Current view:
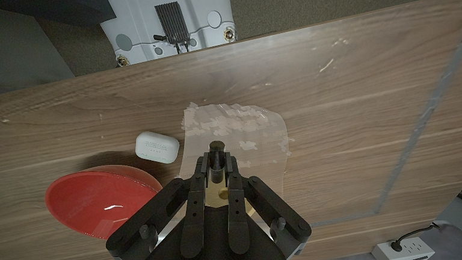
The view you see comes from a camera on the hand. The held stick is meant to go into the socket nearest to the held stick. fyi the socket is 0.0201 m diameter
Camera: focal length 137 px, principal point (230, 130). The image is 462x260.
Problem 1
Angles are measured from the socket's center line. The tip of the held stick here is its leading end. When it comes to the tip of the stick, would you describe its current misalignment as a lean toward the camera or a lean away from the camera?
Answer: Away

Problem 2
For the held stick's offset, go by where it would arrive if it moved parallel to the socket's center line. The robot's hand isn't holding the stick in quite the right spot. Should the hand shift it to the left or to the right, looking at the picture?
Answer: It should shift it to the right.

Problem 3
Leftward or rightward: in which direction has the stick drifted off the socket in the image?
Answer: Leftward
